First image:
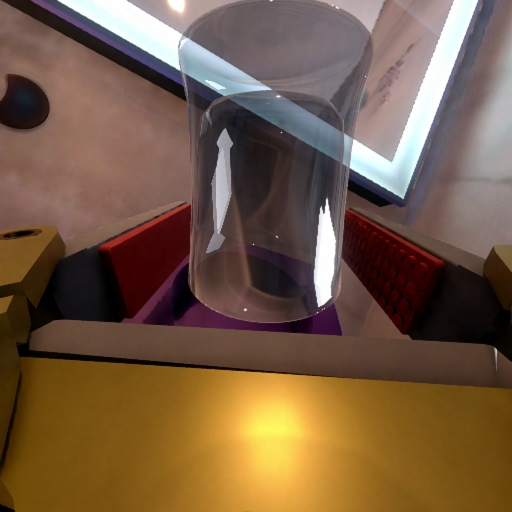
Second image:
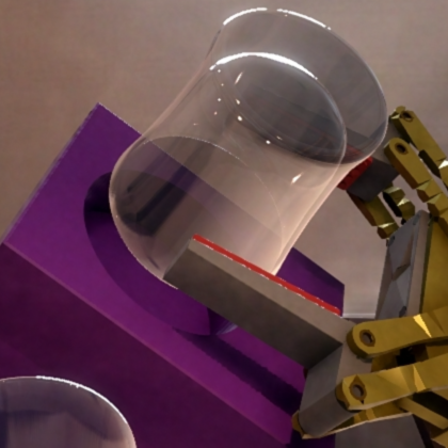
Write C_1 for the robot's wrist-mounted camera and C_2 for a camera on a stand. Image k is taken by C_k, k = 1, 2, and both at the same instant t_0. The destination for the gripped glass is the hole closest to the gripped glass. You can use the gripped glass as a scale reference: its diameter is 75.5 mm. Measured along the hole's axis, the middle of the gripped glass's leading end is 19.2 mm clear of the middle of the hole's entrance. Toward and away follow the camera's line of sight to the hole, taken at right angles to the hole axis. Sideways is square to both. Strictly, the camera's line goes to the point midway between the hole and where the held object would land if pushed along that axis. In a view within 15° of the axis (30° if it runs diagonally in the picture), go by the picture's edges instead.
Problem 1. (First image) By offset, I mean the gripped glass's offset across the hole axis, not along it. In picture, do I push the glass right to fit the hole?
No
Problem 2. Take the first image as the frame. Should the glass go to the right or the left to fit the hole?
It should go to the left.
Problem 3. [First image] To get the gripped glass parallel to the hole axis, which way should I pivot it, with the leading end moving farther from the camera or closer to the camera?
farther
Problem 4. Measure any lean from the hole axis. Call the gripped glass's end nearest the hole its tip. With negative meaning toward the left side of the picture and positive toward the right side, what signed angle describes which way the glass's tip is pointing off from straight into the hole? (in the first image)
+17°
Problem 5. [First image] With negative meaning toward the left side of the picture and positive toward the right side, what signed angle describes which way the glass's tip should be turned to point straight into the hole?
-17°
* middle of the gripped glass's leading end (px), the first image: (263, 271)
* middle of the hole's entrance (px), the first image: (246, 294)
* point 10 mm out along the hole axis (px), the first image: (251, 282)
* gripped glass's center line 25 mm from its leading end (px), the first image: (266, 225)
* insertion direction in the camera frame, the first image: [-0.29, 0.78, 0.55]
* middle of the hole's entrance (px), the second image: (170, 247)
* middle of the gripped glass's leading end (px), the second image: (199, 211)
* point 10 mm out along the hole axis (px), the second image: (184, 232)
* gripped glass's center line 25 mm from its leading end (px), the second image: (226, 177)
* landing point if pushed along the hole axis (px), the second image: (171, 240)
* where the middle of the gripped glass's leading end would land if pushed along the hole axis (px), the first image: (253, 295)
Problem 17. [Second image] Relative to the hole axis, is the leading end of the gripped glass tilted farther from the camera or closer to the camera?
farther
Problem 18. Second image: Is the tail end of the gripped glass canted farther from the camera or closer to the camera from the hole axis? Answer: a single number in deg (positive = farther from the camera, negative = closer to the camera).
-18
